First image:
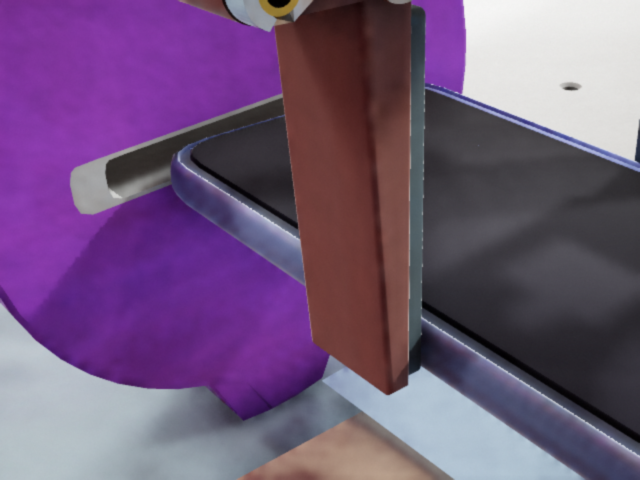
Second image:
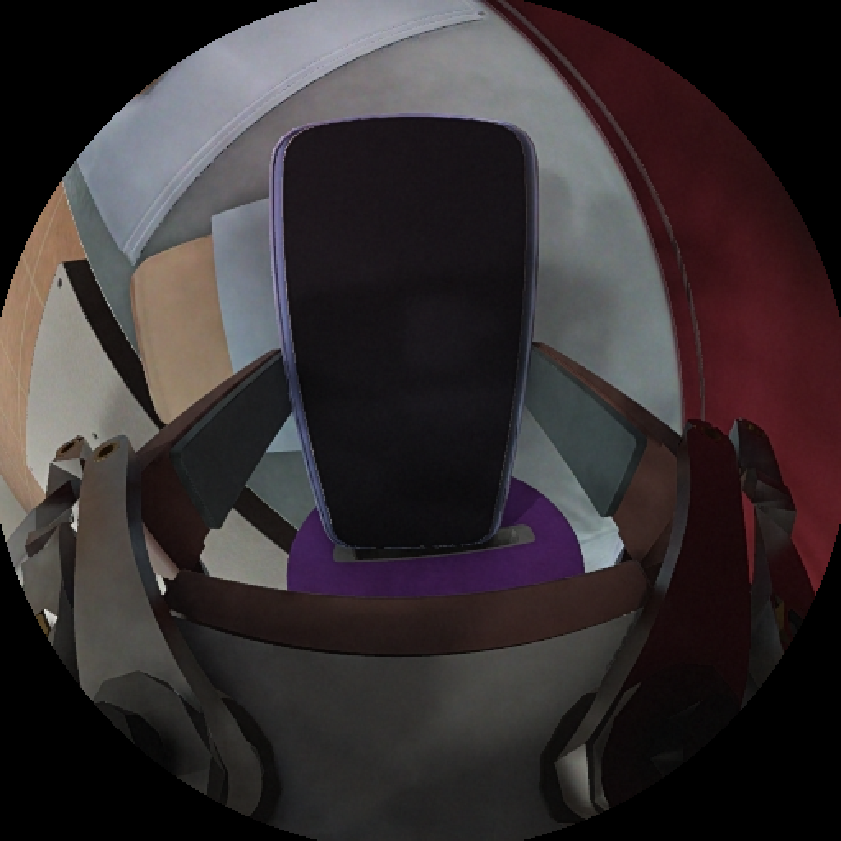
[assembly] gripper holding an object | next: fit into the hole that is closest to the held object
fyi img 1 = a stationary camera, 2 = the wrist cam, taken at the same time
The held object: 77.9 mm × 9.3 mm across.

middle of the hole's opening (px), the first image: [256, 127]
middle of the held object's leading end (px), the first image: [293, 125]
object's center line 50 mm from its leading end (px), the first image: [434, 196]
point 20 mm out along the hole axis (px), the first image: [307, 154]
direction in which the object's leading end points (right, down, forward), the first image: [-0.60, -0.37, 0.71]
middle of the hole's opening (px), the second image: [436, 546]
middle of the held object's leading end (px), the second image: [413, 542]
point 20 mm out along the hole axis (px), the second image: [437, 516]
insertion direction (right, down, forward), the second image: [0.02, 0.89, 0.46]
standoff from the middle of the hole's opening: 0.4 mm
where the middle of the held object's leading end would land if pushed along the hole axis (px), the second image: [413, 543]
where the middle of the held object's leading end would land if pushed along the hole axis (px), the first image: [292, 125]
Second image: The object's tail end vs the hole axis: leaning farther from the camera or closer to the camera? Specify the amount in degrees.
0°
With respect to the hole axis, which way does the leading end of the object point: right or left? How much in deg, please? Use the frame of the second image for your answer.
left, 1°
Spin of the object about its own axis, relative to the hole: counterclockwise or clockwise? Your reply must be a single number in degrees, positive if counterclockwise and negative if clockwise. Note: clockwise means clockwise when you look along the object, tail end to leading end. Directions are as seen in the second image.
-3
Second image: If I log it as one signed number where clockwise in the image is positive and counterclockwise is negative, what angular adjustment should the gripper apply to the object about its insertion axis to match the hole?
-3°
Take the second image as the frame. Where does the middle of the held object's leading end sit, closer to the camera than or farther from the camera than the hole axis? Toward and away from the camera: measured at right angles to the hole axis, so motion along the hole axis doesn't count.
farther
